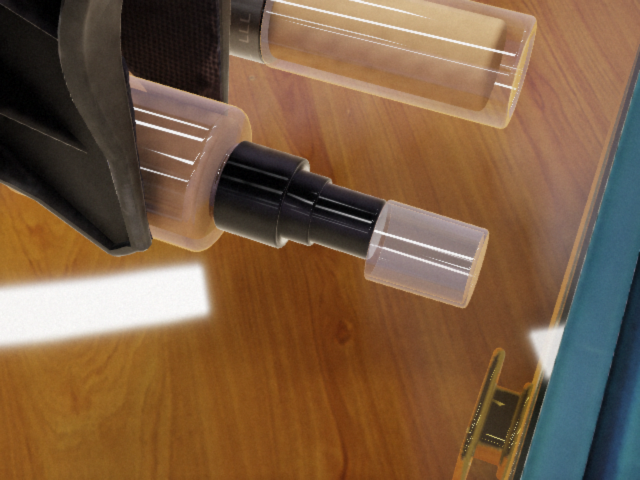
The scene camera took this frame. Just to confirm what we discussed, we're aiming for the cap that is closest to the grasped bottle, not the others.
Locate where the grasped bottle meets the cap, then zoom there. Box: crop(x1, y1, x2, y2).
crop(190, 70, 470, 350)
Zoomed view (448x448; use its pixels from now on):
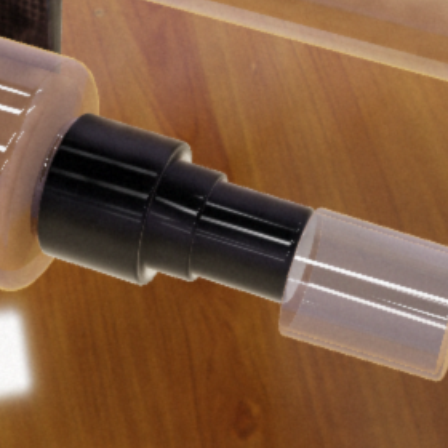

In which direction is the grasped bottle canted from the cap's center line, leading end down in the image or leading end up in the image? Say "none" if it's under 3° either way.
none

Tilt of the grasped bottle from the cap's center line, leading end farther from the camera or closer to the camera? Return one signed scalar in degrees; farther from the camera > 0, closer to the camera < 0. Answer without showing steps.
1
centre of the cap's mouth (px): (301, 271)
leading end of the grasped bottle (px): (301, 257)
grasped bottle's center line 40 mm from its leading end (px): (53, 179)
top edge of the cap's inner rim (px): (319, 212)
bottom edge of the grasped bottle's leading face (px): (286, 305)
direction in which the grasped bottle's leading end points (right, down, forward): [0.93, 0.30, -0.21]
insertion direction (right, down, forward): [0.93, 0.29, -0.22]
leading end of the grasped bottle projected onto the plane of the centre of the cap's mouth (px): (307, 258)
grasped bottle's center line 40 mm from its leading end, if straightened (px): (53, 182)
